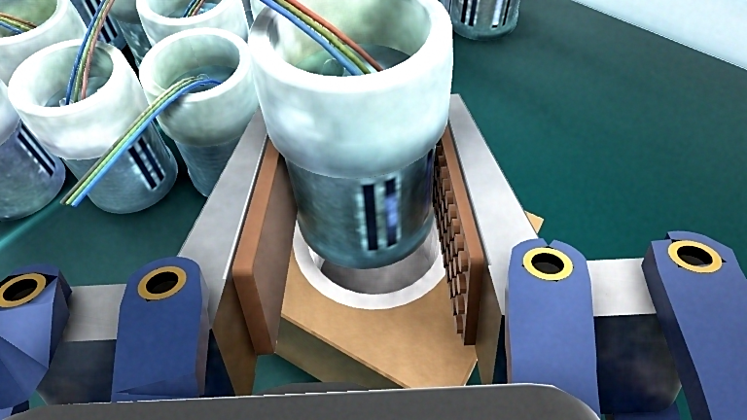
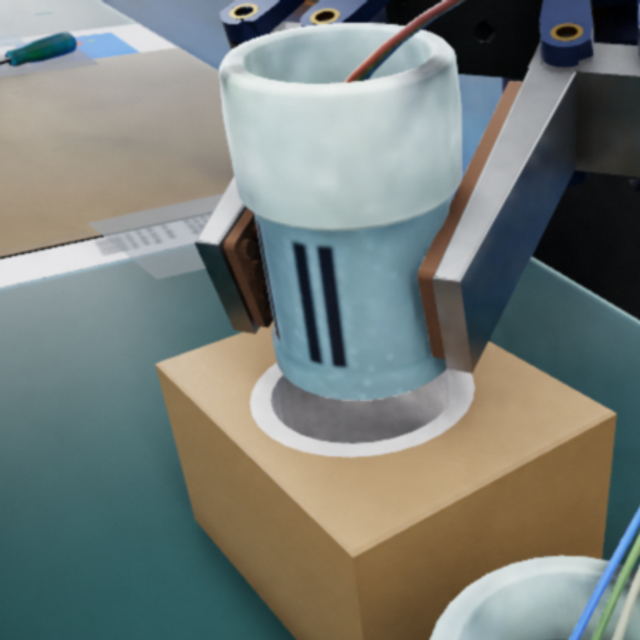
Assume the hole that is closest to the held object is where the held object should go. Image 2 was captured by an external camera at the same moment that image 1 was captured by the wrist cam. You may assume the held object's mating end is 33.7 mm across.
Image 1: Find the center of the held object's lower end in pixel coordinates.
(366, 212)

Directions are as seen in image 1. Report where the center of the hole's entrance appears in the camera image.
(374, 233)

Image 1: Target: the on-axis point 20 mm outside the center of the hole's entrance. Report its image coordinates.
(373, 188)

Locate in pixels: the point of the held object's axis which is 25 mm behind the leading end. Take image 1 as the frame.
(359, 139)

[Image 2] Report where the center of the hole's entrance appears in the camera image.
(363, 389)

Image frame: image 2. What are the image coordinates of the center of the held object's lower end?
(367, 347)

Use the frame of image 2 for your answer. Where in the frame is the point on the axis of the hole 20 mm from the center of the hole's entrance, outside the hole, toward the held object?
(353, 295)

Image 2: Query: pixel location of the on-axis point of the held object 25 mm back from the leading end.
(355, 223)

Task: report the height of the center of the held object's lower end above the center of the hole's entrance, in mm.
10

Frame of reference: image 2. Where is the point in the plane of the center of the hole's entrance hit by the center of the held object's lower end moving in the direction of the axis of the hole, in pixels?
(371, 391)

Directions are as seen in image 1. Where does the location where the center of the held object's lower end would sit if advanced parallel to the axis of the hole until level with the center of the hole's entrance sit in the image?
(367, 232)

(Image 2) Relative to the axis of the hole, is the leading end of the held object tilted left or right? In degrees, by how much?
0.5° right

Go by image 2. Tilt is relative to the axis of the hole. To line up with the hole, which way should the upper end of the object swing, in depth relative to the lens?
Away from the lens

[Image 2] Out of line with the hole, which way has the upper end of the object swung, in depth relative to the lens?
Toward the lens

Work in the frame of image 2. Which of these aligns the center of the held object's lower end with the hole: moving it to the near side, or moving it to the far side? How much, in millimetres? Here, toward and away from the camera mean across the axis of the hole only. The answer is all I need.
1 mm to the far side

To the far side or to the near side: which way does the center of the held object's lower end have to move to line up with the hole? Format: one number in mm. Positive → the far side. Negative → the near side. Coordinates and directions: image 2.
1
